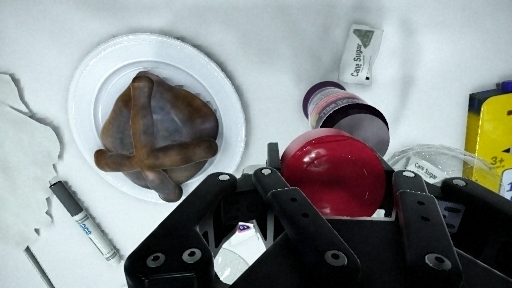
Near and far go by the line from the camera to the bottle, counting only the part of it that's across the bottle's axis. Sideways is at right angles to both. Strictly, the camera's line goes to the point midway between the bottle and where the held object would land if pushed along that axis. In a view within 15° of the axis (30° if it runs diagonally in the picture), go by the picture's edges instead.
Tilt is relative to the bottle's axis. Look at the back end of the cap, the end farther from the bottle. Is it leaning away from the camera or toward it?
Toward it
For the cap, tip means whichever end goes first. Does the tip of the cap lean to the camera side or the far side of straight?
It leans to the far side, by 9°.
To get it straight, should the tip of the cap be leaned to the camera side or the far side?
Lean it 9° to the camera side.
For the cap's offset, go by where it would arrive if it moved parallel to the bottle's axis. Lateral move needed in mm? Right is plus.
25.9 mm
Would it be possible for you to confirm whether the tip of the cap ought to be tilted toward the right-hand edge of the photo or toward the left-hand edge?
It ought to be tilted toward the right-hand edge.
